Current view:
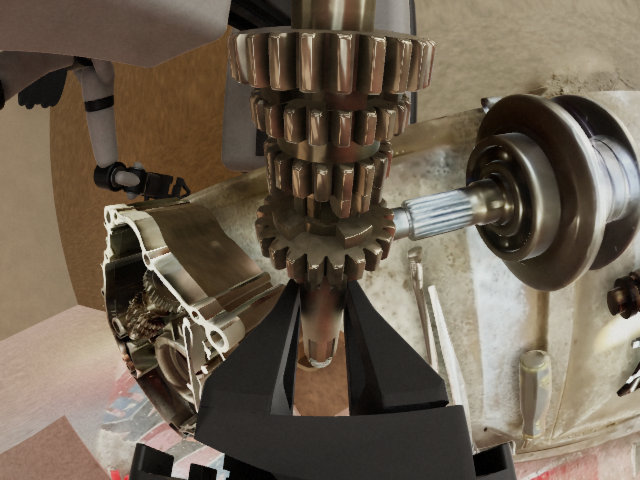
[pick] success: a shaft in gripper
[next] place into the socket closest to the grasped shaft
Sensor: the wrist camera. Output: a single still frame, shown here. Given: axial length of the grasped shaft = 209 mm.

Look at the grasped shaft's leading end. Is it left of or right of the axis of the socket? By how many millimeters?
6.7 mm right
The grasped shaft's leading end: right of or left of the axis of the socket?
Right
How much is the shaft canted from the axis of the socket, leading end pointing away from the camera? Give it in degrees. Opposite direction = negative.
-1
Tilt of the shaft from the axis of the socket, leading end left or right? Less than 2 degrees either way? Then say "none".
none
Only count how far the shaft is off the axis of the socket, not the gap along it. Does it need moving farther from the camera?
Yes.
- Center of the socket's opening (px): [309, 352]
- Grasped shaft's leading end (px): [319, 357]
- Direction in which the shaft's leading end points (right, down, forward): [-0.02, 0.71, 0.70]
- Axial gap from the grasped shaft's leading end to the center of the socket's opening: 2.1 mm
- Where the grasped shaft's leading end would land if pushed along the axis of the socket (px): [319, 358]
